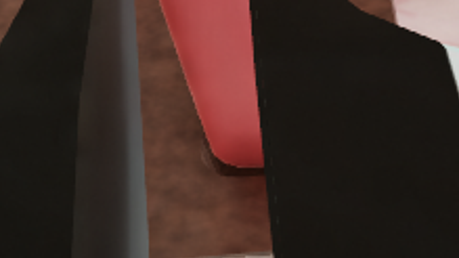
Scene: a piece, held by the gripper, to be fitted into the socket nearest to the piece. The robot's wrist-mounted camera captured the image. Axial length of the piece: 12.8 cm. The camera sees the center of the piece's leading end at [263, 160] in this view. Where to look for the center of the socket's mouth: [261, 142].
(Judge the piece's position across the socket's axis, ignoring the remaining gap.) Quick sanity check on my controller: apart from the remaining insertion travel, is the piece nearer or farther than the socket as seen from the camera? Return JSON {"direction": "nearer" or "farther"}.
{"direction": "nearer"}
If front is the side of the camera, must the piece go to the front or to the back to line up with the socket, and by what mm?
To the back, 4 mm.
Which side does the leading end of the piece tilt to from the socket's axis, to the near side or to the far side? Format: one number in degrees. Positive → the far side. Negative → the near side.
0
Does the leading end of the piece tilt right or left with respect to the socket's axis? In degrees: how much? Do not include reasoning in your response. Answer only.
left, 1 degree
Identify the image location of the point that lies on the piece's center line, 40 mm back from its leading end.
[220, 14]
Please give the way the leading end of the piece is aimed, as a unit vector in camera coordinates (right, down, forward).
[0.15, 0.60, 0.79]
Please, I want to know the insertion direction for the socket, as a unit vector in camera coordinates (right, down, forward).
[0.16, 0.59, 0.79]
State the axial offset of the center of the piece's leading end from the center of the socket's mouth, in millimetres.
2 mm
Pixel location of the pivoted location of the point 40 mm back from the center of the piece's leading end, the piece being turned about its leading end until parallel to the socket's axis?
[215, 15]
